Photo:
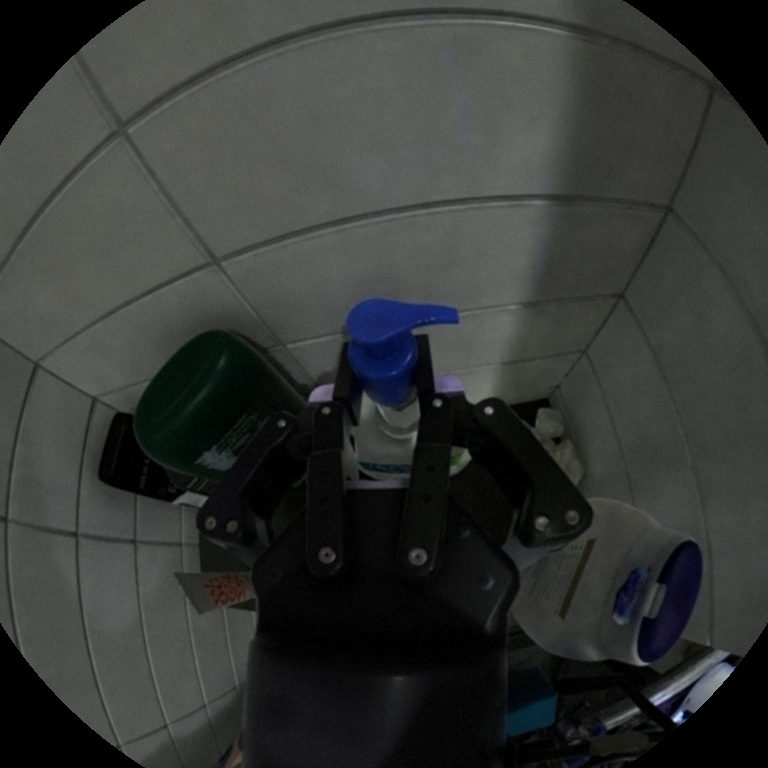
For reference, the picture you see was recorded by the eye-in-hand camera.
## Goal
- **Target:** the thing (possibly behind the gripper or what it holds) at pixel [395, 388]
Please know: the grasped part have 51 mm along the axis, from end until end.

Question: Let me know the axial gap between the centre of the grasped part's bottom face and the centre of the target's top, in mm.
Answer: 3

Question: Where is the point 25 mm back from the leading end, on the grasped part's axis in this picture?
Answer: (383, 353)

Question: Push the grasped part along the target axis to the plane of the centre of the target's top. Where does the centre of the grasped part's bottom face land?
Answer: (391, 380)

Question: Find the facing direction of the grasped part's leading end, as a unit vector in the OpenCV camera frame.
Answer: [0.15, 0.41, 0.90]

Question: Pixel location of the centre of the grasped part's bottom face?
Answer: (390, 378)

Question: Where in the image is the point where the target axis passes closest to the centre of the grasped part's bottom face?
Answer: (394, 386)

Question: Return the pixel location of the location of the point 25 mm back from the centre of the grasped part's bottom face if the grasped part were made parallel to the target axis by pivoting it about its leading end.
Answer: (382, 353)

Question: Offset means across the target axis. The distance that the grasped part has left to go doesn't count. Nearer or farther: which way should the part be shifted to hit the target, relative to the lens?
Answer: Nearer

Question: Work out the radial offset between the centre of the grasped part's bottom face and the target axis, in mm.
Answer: 5
